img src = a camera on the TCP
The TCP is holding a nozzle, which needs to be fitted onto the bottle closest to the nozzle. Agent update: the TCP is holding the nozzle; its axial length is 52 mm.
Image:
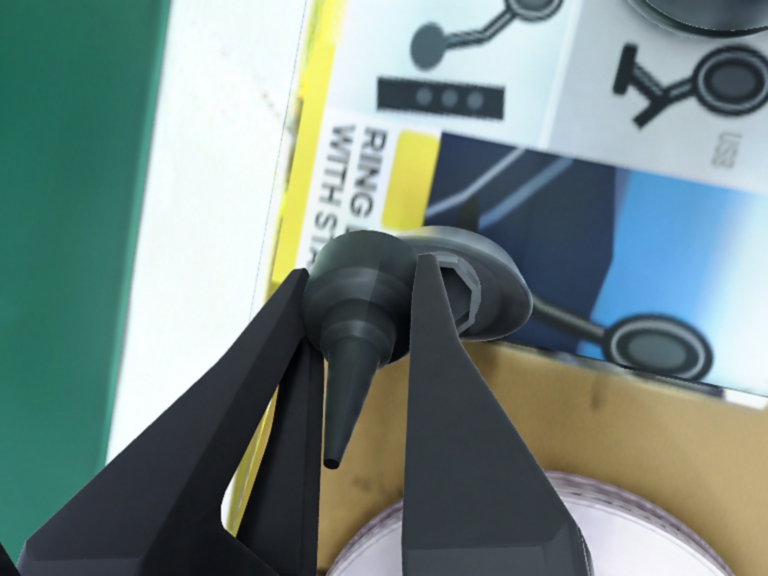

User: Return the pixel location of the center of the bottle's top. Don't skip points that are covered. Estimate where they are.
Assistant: [435, 301]
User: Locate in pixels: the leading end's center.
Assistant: [370, 279]
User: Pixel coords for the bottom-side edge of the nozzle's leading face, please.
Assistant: [373, 326]
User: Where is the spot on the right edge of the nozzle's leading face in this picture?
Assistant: [428, 279]
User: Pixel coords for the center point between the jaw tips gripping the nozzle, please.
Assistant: [368, 279]
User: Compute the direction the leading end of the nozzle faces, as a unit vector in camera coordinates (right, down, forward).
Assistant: [0.10, -0.57, 0.82]
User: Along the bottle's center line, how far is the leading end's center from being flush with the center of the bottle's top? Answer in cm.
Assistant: Unclear when looking along the axis: about 0.20 to 1.80 cm. A look from the side would settle it.
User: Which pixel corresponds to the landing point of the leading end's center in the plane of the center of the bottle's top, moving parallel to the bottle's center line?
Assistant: [378, 274]
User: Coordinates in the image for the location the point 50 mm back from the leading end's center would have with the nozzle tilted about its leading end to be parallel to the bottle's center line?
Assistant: [311, 320]
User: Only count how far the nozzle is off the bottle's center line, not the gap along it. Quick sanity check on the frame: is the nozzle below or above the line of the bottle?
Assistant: Above
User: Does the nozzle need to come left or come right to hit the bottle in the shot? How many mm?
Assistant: Right, 13.8 mm
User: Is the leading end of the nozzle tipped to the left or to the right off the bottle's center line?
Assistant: Left
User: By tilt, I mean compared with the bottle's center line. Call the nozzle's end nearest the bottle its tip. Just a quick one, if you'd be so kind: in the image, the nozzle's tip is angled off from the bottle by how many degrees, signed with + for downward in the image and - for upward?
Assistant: -27°
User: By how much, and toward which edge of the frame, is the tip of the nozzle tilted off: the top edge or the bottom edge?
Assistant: 27° toward the top edge
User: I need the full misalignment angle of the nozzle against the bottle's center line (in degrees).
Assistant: 27°
